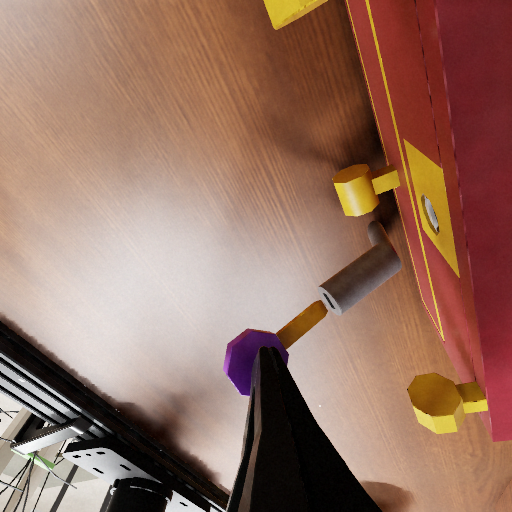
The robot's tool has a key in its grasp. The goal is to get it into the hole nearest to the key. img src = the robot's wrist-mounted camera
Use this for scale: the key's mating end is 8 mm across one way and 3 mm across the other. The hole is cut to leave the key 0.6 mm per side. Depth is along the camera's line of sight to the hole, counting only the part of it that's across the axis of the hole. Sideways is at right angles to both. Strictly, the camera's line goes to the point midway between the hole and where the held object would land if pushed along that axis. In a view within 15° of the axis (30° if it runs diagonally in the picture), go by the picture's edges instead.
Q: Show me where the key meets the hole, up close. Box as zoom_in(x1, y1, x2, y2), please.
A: zoom_in(240, 240, 350, 350)
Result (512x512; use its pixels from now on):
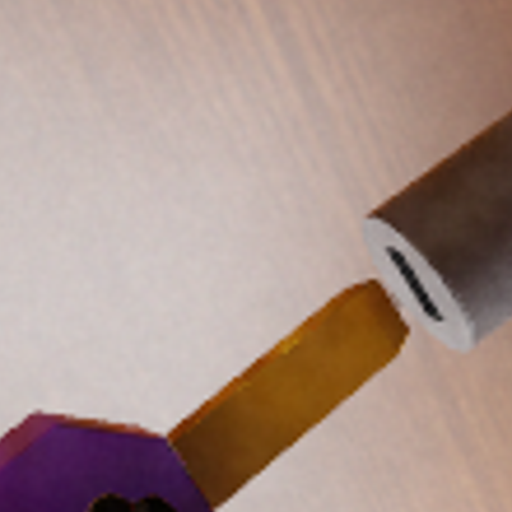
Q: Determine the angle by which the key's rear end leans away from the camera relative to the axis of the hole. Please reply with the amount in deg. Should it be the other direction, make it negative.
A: -7
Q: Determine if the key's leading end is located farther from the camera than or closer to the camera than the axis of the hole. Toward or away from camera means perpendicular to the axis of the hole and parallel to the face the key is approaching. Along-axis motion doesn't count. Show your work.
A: Leading end at [392, 304], hole at [414, 284]
Gap along the axis ≈ 4.8 mm
Pushed straight in, it lands at [429, 276]
Its miss has a component of 16.3 px closer to the camera
Scale that way ≈ 2.77 px/mm
Offset = 16.3 / 2.77 = 5.9 mm
Answer: Closer
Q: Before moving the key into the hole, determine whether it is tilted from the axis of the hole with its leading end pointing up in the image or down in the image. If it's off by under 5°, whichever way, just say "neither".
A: neither
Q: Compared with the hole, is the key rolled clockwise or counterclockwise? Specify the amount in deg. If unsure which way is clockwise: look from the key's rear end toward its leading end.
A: Clockwise, 3°
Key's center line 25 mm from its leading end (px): [203, 461]
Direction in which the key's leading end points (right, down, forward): [0.78, -0.54, 0.30]
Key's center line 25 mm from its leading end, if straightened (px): [192, 453]
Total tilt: 8°
